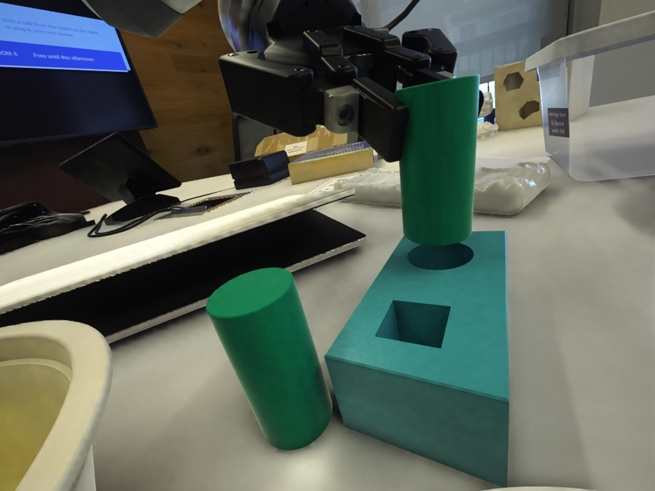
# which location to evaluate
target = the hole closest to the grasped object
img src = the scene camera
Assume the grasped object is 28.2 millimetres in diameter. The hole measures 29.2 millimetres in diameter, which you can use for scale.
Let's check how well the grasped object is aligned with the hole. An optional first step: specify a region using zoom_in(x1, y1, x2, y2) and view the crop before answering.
zoom_in(305, 0, 655, 350)
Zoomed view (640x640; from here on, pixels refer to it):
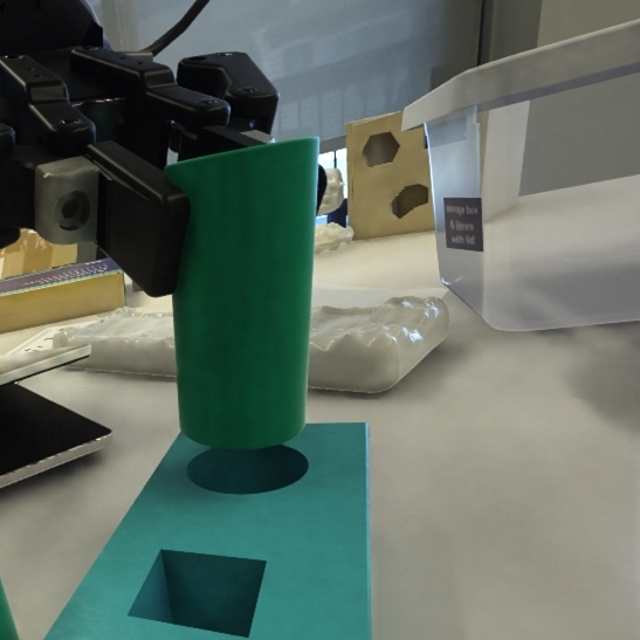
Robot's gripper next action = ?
Swing the grasped object's rear end 4° to the left, pivoting on its lower end. Shift the grasped object 3 mm further from the camera. Then push it straight in.
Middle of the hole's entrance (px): (244, 465)
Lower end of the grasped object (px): (239, 424)
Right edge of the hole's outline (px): (308, 461)
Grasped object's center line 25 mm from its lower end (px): (239, 321)
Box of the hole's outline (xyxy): [186, 441, 308, 494]
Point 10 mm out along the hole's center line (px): (241, 430)
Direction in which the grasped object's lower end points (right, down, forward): [0.16, 0.89, 0.42]
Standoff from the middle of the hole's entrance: 13 mm
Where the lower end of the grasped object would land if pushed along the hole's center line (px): (243, 471)
